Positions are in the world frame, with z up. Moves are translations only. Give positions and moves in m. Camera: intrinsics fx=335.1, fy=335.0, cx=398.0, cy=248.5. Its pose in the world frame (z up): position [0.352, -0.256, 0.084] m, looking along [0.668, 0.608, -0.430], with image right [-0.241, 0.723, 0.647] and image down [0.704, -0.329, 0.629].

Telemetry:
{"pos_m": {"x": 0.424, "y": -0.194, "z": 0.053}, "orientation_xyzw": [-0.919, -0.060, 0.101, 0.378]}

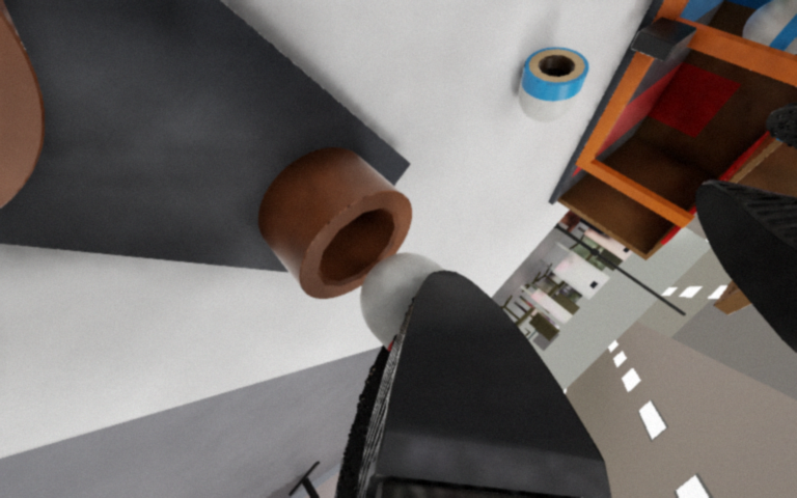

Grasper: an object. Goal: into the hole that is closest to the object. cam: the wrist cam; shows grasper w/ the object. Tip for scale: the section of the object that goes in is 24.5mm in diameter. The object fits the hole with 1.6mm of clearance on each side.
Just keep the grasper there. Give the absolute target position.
{"x": 0.424, "y": -0.194, "z": 0.053}
